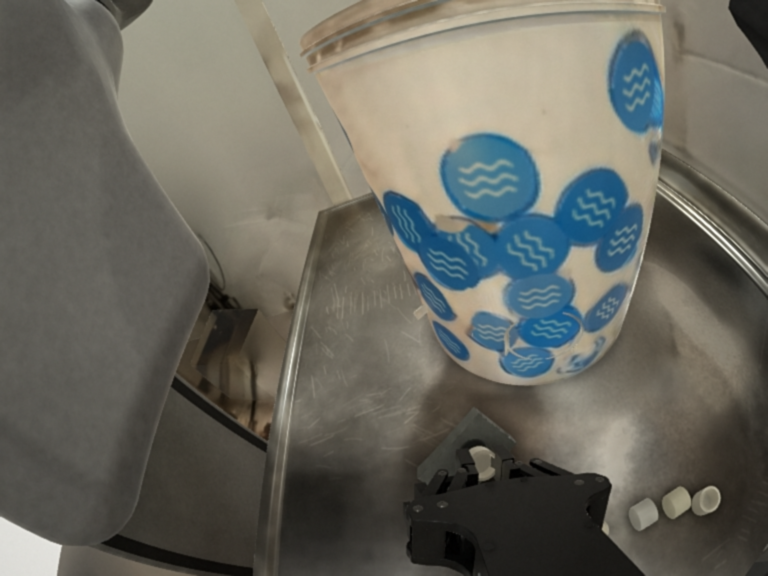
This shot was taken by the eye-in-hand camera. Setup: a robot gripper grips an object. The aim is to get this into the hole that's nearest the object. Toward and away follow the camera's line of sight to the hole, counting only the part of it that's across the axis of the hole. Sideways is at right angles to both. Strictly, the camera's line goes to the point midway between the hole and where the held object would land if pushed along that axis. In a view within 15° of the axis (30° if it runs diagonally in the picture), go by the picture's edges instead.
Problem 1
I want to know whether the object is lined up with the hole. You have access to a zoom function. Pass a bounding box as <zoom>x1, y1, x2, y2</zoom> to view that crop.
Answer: <zoom>420, 420, 520, 520</zoom>
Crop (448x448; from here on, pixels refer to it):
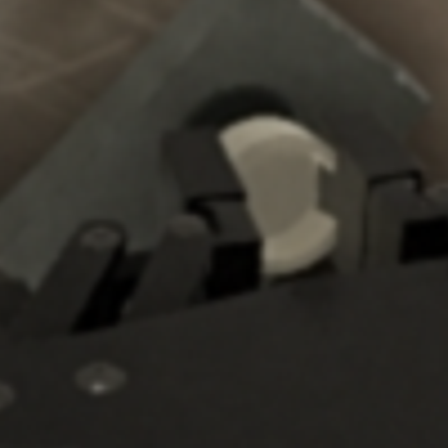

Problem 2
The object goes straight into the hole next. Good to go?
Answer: Not yet. Tilt the object's tail end 7 degrees to the left and 9 degrees away from the viewer, pivoting on its leading end. Then slide it straight in.

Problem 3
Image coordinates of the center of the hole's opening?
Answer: (241, 146)

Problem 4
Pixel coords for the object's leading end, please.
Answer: (258, 182)

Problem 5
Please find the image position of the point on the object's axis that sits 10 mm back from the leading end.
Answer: (275, 197)

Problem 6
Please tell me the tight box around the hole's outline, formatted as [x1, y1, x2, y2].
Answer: [175, 85, 305, 204]

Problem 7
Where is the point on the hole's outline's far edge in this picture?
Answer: (264, 198)

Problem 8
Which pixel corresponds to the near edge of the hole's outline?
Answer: (216, 91)

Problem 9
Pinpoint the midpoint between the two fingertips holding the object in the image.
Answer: (268, 183)

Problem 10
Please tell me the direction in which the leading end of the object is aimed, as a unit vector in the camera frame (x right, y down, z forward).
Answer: [0.05, 0.30, 0.95]

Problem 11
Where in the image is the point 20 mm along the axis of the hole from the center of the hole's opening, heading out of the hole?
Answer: (264, 199)

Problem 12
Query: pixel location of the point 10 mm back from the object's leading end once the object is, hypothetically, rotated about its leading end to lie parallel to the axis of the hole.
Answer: (271, 211)

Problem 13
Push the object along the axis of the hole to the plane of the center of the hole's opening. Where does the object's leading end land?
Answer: (241, 144)
